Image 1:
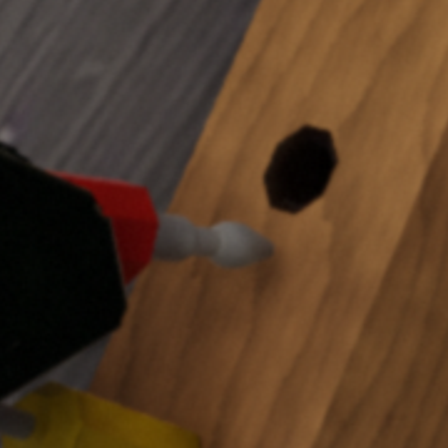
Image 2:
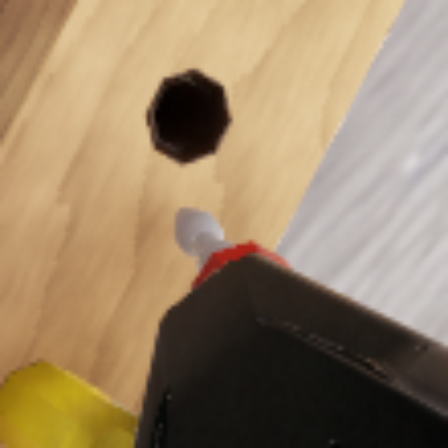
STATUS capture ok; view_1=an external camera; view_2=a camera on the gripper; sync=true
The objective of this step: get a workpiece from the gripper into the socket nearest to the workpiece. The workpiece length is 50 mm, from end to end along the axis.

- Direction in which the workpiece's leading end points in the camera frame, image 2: [-0.36, -0.44, 0.82]
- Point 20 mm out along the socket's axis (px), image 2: (289, 150)
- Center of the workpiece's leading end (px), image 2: (183, 214)
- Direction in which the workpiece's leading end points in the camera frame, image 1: [0.60, 0.14, 0.79]
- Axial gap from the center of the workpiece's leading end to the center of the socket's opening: 2.3 mm
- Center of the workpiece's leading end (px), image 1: (270, 249)
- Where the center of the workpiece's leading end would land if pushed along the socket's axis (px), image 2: (172, 209)
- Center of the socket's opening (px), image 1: (300, 169)
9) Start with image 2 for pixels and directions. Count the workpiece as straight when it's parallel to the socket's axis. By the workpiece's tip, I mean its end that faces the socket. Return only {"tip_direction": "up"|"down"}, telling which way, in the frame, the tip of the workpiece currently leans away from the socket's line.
{"tip_direction": "up"}
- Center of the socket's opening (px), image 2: (188, 117)
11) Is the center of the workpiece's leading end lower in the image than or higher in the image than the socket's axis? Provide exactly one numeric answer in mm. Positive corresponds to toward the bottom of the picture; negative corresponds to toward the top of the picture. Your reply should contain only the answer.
9.1
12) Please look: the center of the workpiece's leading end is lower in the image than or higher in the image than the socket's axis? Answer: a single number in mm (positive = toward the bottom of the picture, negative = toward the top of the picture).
9.1
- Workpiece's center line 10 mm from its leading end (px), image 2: (214, 256)
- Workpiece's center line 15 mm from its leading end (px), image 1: (144, 235)
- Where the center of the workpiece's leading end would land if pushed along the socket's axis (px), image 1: (286, 257)
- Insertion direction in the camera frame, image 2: [-0.51, -0.24, 0.83]
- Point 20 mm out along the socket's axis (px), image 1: (156, 92)
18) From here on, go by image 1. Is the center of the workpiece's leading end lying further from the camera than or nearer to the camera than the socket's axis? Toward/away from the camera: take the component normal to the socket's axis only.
Nearer
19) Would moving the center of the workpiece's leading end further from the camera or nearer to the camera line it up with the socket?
Further
